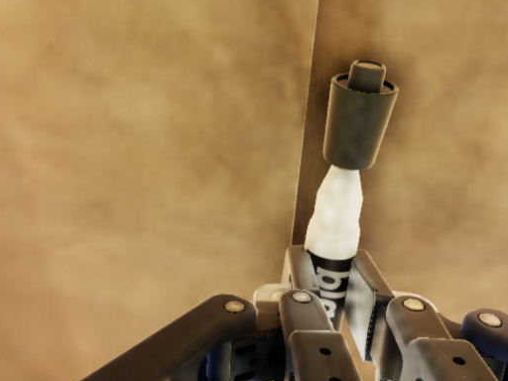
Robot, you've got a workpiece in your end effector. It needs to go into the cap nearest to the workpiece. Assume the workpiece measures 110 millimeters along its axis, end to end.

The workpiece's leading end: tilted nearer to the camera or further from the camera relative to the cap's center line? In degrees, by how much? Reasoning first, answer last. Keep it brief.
Leading end at (345, 166)
50 mm back along its center line: (321, 298)
If it were straight, that would be at (318, 286)
The difference has a component of 12.6 px nearer to the camera
At about 1.84 px/mm, that's 12.6 / 1.84 = 6.8 mm
Its back end leans asin(6.8 / 50) = 8° that way, so its leading end points further from the camera
Answer: Further, 8°
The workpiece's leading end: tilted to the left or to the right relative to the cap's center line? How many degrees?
Left, 2°
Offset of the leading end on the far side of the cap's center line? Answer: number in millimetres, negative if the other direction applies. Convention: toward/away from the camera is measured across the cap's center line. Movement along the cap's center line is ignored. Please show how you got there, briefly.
Leading end at (345, 166), cap at (348, 157)
Gap along the axis ≈ 4.2 mm
Pushed straight in, it lands at (348, 154)
Its miss has a component of 3.3 px further from the camera
Scale that way ≈ 1.42 px/mm
Offset = 3.3 / 1.42 = 2.3 mm
Answer: 2.3
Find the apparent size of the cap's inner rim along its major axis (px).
50 px
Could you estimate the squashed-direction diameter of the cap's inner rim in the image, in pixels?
21 px
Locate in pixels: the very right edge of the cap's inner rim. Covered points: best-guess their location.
(373, 162)
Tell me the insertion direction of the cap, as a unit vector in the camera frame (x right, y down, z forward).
[0.08, -0.82, -0.56]
